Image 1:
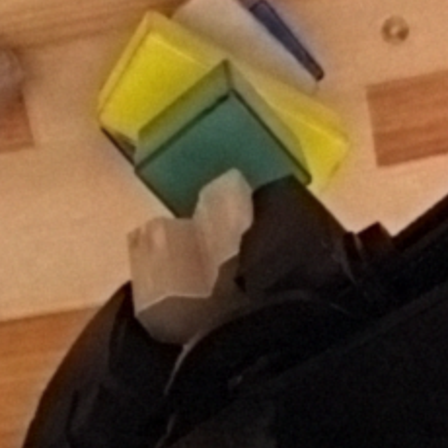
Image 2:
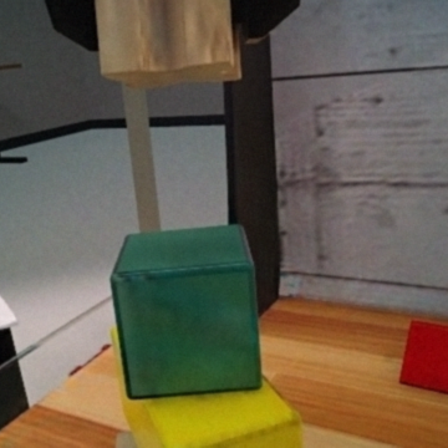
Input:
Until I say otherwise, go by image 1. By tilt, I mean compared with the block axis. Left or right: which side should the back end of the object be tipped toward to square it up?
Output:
Left

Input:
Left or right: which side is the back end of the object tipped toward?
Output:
Right

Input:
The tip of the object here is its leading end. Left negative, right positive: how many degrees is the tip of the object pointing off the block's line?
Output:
-5°

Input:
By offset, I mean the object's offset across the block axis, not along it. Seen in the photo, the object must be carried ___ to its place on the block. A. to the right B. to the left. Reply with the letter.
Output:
A

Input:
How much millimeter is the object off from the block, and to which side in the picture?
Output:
3.4 mm to the left

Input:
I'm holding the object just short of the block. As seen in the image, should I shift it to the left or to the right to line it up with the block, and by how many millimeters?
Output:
To the right, 3.4 mm

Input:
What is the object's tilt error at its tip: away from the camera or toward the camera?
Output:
The tip is off by 9° toward the camera.

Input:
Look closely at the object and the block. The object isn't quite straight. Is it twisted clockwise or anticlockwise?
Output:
clockwise

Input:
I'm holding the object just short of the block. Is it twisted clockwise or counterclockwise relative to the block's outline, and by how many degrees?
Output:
Clockwise, 8 degrees.

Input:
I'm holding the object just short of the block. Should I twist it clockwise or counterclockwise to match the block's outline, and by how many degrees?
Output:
Counterclockwise, 8 degrees.

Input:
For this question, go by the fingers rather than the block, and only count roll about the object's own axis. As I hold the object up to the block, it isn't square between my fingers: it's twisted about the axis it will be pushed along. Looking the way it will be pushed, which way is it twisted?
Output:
Clockwise

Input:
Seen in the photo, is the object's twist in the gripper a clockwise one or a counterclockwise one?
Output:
It's a clockwise twist.
